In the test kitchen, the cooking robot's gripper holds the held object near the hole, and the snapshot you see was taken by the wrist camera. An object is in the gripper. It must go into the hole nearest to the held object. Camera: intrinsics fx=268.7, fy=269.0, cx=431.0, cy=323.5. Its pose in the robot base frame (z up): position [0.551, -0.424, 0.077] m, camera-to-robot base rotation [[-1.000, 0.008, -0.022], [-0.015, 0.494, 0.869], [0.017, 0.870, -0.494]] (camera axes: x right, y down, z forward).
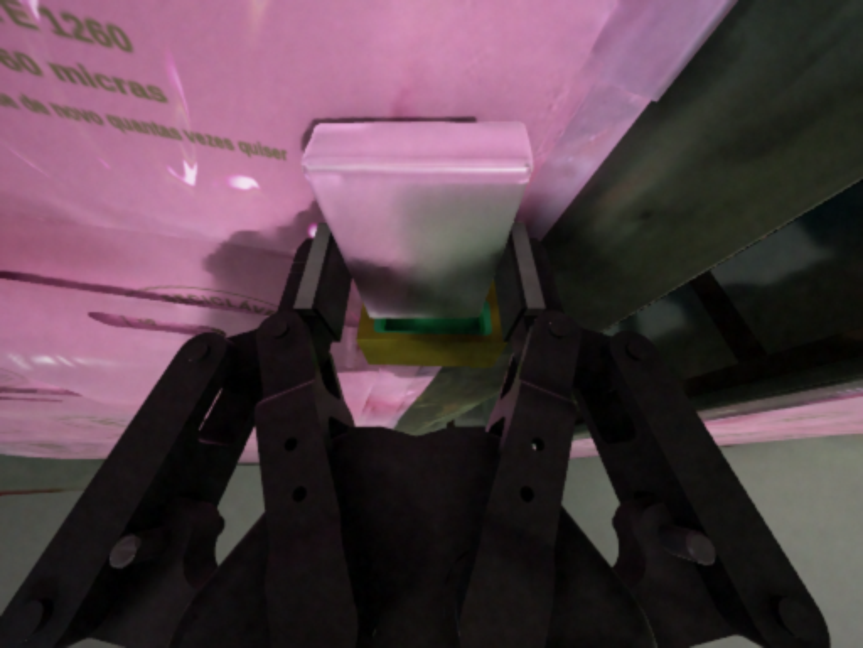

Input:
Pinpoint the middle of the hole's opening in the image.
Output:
[432, 315]

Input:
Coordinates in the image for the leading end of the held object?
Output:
[424, 303]

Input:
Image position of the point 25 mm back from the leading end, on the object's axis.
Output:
[423, 274]

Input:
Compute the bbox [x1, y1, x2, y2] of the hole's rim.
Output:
[379, 299, 485, 333]

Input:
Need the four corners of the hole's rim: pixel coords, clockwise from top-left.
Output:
[383, 299], [482, 302], [485, 333], [379, 330]

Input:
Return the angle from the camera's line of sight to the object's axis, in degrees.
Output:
30

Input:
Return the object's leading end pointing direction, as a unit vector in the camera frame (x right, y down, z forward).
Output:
[0.00, 0.43, 0.90]

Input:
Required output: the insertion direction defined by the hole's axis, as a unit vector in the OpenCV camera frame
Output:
[-0.02, 0.49, 0.87]

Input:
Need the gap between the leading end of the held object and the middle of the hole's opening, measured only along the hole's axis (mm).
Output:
13

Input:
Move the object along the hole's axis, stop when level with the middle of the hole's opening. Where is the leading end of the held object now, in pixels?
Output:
[424, 316]

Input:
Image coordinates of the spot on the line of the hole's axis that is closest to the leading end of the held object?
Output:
[433, 302]

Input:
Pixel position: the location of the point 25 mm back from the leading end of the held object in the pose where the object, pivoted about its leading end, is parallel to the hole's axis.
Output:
[424, 271]

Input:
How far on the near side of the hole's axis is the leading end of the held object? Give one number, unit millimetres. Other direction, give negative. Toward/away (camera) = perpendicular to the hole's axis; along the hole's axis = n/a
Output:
1

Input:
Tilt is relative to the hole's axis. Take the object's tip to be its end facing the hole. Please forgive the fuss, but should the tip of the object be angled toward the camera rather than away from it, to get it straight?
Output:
Yes

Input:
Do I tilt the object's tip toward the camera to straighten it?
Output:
Yes.

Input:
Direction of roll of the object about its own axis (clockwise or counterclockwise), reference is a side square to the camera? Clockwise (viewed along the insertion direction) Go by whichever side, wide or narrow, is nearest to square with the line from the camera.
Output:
clockwise

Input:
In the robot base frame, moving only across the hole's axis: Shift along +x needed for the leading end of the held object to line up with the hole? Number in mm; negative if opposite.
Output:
-5

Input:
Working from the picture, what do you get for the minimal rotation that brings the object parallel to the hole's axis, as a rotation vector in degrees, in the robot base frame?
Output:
[4, 0, -1]

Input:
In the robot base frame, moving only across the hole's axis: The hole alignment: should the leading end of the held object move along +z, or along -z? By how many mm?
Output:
0 mm

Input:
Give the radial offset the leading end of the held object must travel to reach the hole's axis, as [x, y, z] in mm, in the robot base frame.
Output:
[-4.6, 0.0, -0.4]

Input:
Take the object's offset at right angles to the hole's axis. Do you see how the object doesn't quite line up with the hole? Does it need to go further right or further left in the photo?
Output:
It needs to go further right.

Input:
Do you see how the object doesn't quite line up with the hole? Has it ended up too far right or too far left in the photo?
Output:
It's ended up too far left.
